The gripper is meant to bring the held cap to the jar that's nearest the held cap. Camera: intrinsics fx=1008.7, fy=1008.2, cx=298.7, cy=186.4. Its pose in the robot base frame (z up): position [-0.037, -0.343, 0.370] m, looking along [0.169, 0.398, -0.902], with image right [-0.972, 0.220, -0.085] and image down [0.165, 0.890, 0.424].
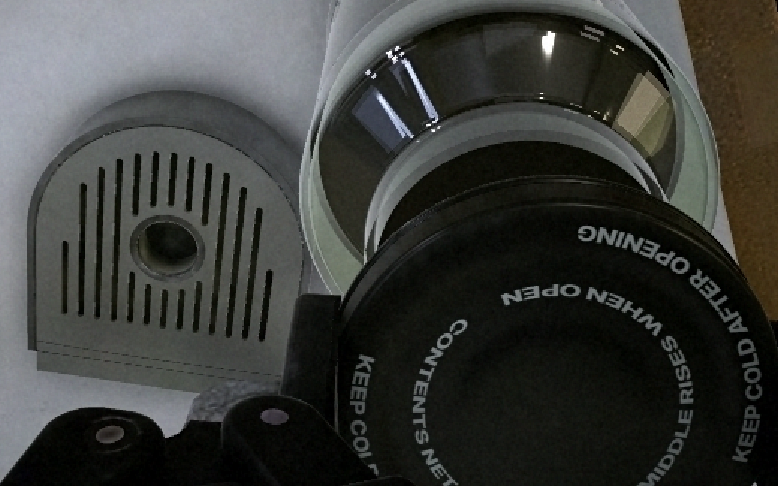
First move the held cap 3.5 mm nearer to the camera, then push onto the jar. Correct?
Not yet. That move goes the wrong way. Tilt the held cap's tail end 3° to the left and 6° further from the camera, pivoting on its leading end. Shift the held cap 3.5 mm further from the camera. Then slide it straight on.

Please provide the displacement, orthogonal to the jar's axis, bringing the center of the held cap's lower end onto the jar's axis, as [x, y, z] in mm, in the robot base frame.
[-0.7, 3.5, 0.0]

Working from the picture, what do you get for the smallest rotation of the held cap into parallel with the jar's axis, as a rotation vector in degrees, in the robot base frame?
[-6, 3, 0]
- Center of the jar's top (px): (521, 276)
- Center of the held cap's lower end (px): (540, 379)
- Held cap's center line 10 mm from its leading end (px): (552, 413)
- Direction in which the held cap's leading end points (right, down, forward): [0.06, -0.32, 0.94]
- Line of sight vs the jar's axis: 31°
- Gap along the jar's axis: 37.6 mm
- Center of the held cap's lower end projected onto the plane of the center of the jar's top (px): (514, 260)
